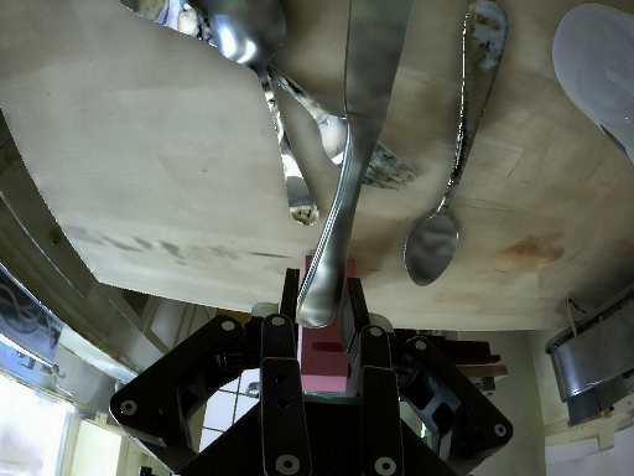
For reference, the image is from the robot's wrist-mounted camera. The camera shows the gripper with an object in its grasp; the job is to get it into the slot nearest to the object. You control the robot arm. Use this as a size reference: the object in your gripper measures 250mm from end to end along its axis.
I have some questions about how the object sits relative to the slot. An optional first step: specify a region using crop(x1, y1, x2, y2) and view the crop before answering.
crop(220, 210, 410, 400)
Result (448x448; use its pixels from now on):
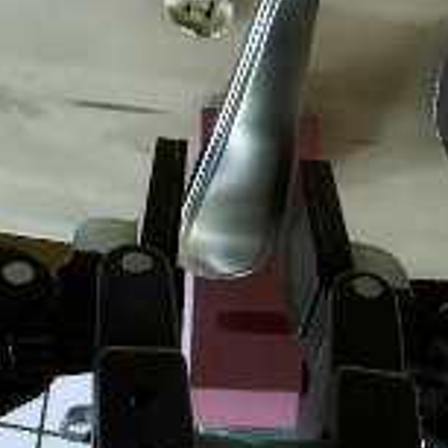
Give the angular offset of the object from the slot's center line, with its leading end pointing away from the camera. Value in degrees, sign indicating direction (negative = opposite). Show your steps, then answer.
Leading end at (214, 274)
50 mm back along its center line: (250, 139)
If it were straight, that would be at (239, 174)
The difference has a component of 38.7 px further from the camera
At about 4.27 px/mm, that's 38.7 / 4.27 = 9.1 mm
Its rear end leans asin(9.1 / 50) = 10° that way, so its leading end points nearer to the camera
Final answer: -10
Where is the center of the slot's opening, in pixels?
(261, 322)
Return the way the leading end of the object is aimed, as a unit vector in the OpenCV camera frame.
[-0.16, 0.76, 0.63]
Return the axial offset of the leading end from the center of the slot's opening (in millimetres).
22.2
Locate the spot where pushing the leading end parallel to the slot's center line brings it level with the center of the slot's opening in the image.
(207, 303)
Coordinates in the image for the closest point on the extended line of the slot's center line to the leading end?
(274, 295)
